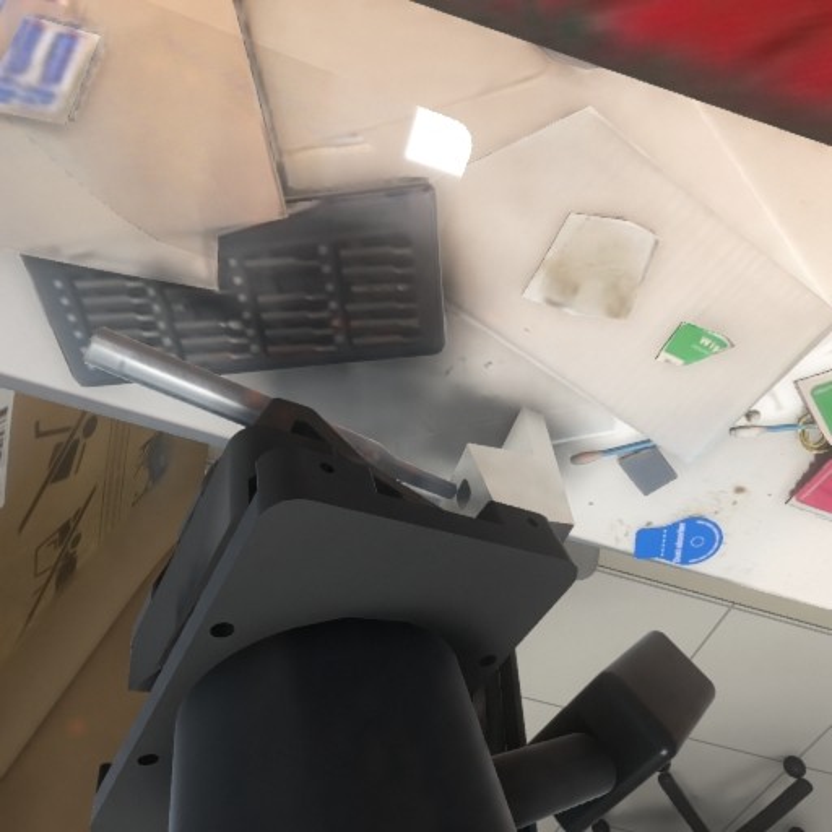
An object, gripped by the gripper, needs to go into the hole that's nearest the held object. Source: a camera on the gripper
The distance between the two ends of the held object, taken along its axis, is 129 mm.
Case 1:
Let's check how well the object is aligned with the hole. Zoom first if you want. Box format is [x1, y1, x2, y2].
[370, 390, 540, 560]
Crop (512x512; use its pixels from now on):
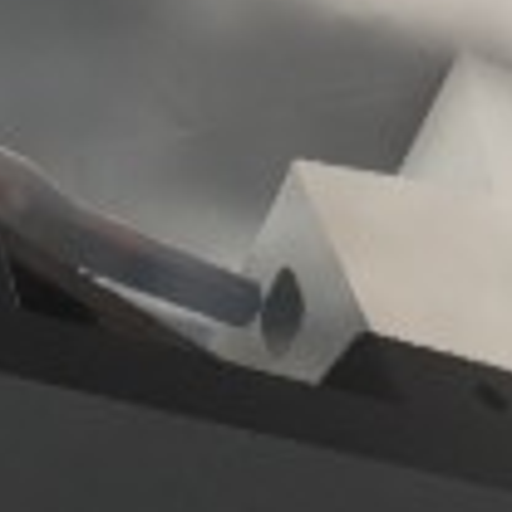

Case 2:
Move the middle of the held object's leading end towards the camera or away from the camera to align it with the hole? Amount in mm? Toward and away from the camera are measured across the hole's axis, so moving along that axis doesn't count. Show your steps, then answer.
Leading end at [254, 308], hole at [281, 313]
Gap along the axis ≈ 2.9 mm
Pushed straight in, it lands at [276, 311]
Its miss has a component of 5.8 px away from the camera
Scale that way ≈ 3.66 px/mm
Offset = 5.8 / 3.66 = 1.6 mm
Final answer: towards, 1.6 mm

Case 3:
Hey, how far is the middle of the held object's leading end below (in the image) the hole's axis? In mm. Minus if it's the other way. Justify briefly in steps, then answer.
Leading end at [254, 308], hole at [281, 313]
Gap along the axis ≈ 2.9 mm
Pushed straight in, it lands at [276, 311]
Its miss has a component of 1.5 px up in the image
Scale that way ≈ 8.28 px/mm
Offset = 1.5 / 8.28 = 0.2 mm
Final answer: -0.2

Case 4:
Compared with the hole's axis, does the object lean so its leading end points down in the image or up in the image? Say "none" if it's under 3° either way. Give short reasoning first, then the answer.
Leading end at [254, 308]
30 mm back along its center line: [33, 218]
If it were straight, that would be at [19, 274]
The difference has a component of 57.7 px up in the image
At about 8.66 px/mm, that's 57.7 / 8.66 = 6.7 mm
Its rear end leans asin(6.7 / 30) = 13° that way, so its leading end points down in the image
Final answer: down

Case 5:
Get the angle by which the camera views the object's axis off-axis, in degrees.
66°

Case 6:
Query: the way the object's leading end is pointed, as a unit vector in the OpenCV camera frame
[0.87, 0.39, 0.31]

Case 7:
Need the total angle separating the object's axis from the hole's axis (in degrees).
13°
